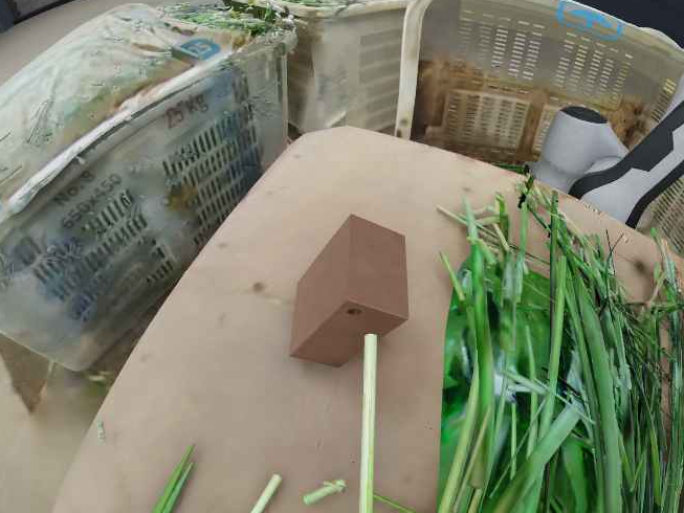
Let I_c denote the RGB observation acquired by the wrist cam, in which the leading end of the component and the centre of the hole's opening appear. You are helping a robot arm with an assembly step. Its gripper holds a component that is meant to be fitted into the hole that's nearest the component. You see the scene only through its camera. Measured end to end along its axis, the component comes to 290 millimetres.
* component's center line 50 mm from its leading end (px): (367, 461)
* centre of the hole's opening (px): (354, 311)
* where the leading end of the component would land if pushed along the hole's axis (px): (371, 311)
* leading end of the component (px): (370, 333)
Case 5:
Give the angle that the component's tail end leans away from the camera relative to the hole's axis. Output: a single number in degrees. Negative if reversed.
7
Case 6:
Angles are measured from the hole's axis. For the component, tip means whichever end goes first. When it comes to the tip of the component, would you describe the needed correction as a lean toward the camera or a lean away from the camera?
Away
